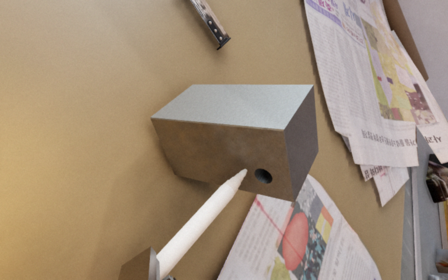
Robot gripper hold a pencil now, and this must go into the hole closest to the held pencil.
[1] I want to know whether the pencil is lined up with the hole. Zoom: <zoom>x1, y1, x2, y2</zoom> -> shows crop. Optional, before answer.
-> <zoom>190, 150, 290, 250</zoom>
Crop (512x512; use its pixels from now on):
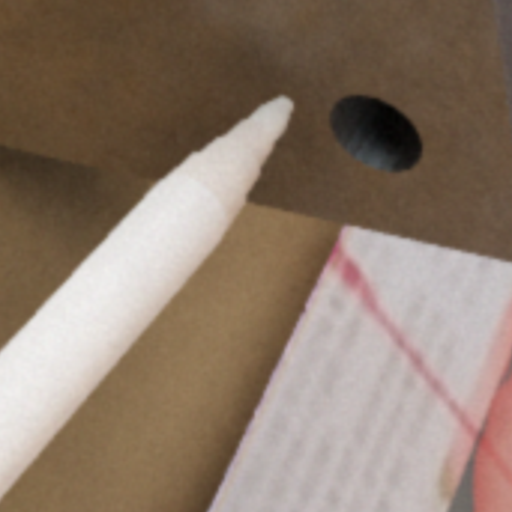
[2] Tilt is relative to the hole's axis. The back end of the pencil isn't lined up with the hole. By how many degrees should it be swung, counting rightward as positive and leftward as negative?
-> +5°
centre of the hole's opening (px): (375, 134)
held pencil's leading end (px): (287, 100)
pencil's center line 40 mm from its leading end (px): (41, 377)
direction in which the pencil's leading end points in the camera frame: [0.57, -0.52, 0.63]
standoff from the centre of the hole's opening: 2.1 mm
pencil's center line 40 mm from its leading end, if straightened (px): (76, 400)
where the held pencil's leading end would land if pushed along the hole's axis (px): (296, 88)
